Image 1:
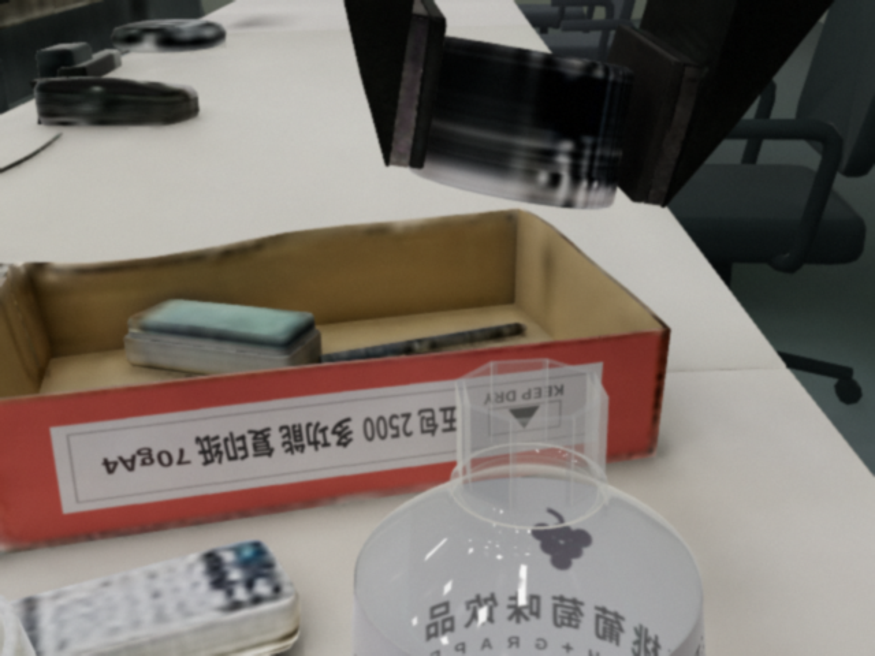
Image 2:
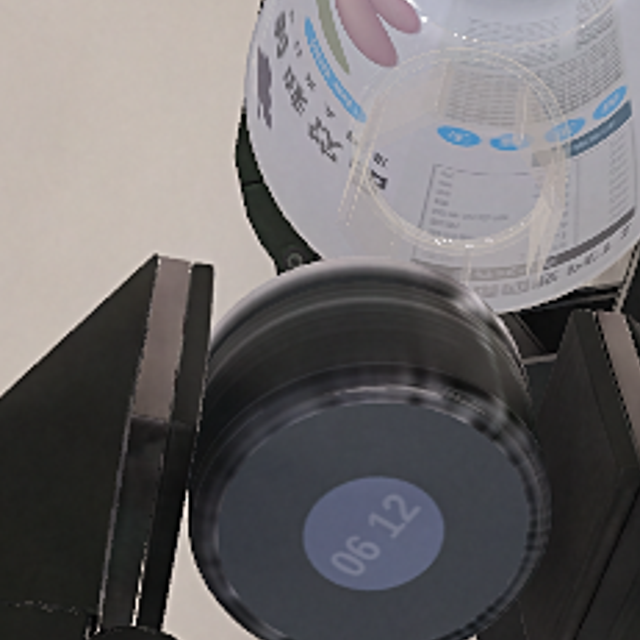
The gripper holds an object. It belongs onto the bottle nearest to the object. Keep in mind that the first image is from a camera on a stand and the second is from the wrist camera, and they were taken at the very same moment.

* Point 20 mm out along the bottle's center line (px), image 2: (431,302)
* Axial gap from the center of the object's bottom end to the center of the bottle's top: 36.1 mm
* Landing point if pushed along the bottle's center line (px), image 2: (403,235)
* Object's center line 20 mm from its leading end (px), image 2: (374,534)
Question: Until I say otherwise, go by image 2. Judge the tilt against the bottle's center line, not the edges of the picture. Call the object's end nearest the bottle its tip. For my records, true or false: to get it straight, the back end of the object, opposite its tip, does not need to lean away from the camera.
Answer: False
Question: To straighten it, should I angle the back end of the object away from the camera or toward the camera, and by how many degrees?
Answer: Away from the camera, 5 degrees
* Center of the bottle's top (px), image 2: (449,216)
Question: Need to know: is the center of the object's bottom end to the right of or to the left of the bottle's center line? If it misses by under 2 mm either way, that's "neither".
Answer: Left
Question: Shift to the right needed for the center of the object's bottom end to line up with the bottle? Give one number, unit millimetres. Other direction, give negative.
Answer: 4.6
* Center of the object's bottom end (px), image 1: (510,186)
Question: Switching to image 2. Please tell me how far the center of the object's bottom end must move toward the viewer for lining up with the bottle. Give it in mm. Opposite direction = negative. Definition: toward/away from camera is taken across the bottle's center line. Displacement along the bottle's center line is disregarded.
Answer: 3.8
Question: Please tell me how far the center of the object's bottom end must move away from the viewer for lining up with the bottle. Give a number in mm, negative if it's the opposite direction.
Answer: -3.8
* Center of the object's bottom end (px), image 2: (357,409)
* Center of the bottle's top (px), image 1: (530,387)
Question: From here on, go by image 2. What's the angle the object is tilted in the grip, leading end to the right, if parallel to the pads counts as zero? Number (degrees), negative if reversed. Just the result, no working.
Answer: -1
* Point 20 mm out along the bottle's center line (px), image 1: (532,276)
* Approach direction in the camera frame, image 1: [0.02, 0.93, 0.38]
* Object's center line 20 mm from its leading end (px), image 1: (535,53)
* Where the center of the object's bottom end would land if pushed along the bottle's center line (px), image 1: (509,399)
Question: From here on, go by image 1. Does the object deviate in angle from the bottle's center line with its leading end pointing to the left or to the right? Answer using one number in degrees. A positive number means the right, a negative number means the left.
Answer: -10
